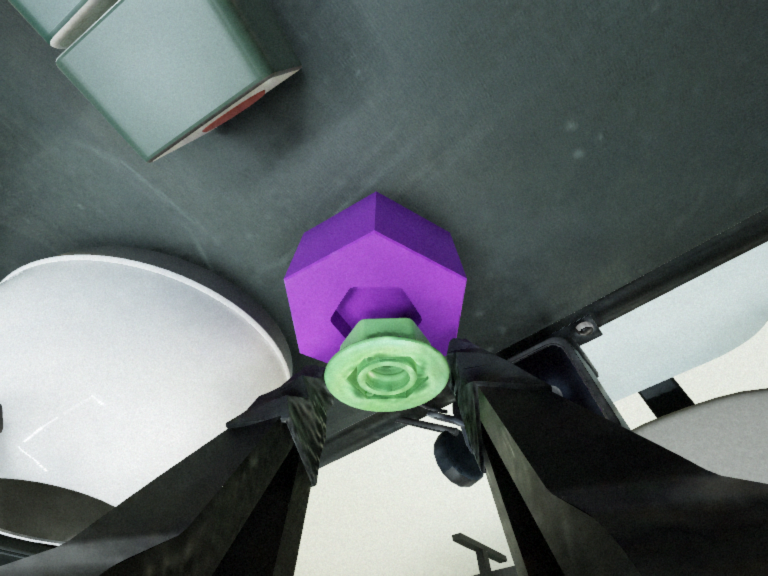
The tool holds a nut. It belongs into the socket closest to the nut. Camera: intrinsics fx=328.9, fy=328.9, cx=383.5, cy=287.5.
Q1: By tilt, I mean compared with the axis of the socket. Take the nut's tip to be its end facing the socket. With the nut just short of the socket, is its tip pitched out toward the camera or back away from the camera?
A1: Out toward the camera

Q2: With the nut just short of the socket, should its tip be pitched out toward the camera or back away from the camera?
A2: Back away from the camera

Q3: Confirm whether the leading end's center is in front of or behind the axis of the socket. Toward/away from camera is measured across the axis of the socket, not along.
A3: behind

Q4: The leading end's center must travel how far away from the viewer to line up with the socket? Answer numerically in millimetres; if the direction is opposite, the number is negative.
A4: -1

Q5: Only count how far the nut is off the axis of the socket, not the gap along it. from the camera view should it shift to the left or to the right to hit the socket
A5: to the left

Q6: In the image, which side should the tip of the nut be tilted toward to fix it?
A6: Right

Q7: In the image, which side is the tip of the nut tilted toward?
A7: Left

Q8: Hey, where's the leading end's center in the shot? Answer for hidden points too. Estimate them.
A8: [385, 344]

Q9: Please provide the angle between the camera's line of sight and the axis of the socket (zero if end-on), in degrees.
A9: 41

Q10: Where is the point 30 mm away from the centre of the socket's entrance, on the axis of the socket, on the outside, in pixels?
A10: [374, 397]

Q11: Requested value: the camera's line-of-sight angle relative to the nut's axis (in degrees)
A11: 51

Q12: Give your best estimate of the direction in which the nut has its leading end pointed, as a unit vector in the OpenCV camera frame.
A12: [-0.04, -0.66, 0.75]

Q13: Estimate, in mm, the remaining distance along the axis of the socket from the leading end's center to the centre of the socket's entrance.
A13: 10 mm

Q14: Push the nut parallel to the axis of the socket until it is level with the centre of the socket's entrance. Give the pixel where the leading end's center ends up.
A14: [385, 321]
